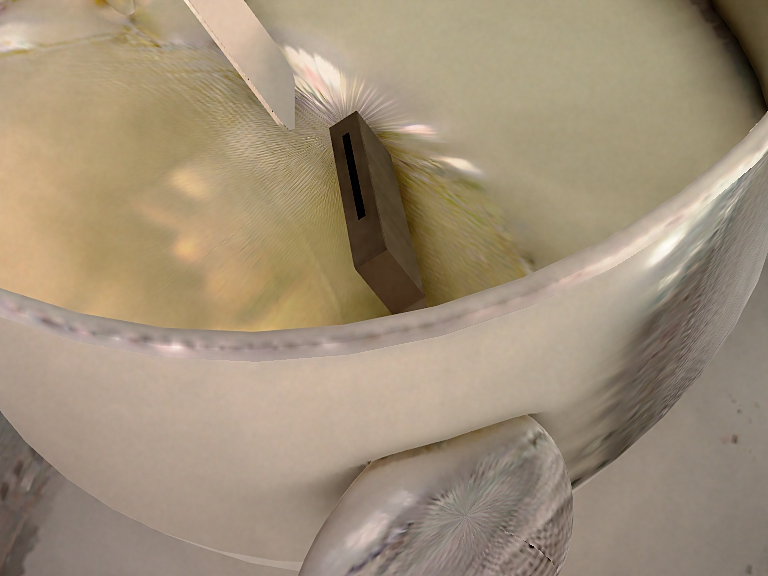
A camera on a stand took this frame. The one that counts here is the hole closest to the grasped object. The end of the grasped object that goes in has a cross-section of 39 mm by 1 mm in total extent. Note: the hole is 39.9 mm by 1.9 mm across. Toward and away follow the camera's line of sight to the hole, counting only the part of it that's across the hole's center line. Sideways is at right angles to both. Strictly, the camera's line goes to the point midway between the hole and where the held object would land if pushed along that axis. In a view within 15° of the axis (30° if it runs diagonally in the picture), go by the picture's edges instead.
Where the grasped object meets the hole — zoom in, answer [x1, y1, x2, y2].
[50, 0, 430, 380]
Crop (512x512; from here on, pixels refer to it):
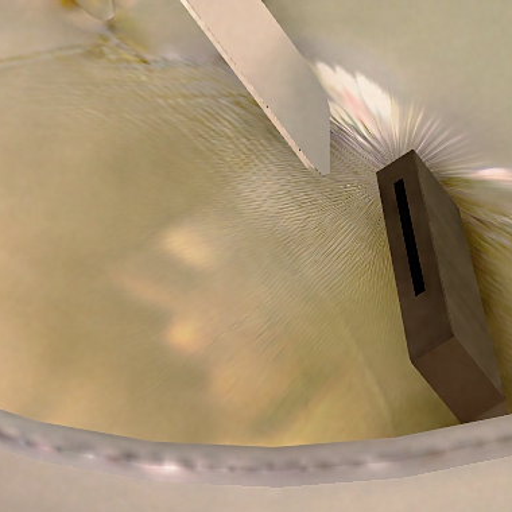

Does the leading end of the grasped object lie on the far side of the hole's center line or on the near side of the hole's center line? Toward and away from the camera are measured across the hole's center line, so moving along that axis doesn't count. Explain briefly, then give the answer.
Leading end at (328, 142), hole at (408, 234)
Gap along the axis ≈ 8.2 mm
Pushed straight in, it lands at (353, 174)
Its miss has a component of 81.5 px to the far side
Scale that way ≈ 2.43 px/mm
Offset = 81.5 / 2.43 = 33.5 mm
So: far side

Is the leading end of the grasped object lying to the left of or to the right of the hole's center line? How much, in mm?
1.1 mm left

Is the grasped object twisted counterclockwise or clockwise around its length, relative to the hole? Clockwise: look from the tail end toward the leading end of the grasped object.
clockwise

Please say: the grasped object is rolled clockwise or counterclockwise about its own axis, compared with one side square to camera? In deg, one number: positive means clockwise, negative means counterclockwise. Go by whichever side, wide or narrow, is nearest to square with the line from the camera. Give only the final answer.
16

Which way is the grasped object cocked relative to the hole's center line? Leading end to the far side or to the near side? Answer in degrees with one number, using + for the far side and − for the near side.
-2

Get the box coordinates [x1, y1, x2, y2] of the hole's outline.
[393, 178, 425, 296]

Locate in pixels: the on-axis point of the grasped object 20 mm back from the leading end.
(265, 58)

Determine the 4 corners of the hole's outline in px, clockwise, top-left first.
(393, 183), (402, 178), (425, 290), (415, 296)

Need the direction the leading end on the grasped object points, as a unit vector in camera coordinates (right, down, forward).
[0.53, 0.70, 0.48]

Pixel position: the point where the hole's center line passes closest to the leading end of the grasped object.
(382, 200)
